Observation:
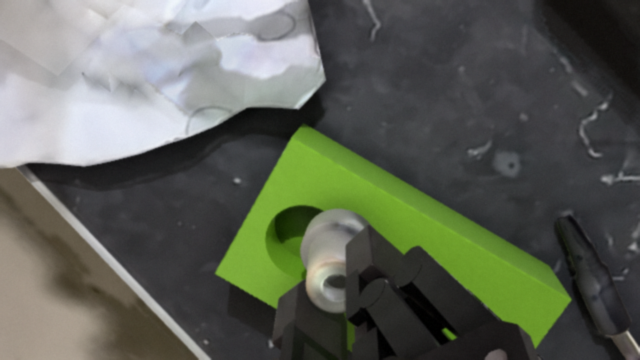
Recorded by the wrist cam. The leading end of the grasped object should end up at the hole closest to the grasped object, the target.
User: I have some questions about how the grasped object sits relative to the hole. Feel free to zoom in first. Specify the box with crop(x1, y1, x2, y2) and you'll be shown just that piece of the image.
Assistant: crop(230, 120, 470, 360)
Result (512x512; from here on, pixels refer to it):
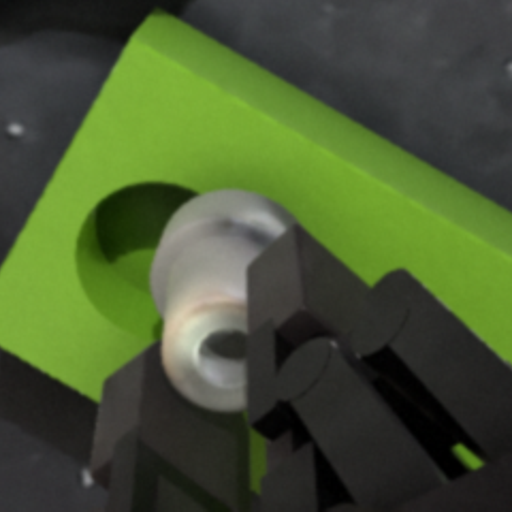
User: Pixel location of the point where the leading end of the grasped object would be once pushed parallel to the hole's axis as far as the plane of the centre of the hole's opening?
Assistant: (238, 251)
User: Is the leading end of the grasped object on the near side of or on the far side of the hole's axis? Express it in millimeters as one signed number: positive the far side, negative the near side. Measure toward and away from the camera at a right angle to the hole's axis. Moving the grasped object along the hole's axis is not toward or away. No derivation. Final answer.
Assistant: -4.7
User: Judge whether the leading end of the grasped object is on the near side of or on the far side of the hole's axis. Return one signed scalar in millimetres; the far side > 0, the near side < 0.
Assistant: -4.7
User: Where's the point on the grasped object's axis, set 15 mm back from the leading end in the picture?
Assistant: (220, 312)
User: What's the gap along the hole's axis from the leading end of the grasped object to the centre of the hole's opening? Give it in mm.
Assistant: 2.8 mm
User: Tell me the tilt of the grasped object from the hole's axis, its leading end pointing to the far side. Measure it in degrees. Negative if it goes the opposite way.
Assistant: -8.3
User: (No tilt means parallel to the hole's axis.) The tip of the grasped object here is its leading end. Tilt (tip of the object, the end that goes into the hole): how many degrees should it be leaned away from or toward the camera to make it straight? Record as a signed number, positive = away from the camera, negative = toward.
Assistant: 8.3°
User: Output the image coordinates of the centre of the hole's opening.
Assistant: (159, 262)
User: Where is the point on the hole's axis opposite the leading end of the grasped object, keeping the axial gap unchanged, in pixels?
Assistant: (156, 269)
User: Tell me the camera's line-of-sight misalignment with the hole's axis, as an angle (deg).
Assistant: 20.1
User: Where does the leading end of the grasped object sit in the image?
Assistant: (237, 258)
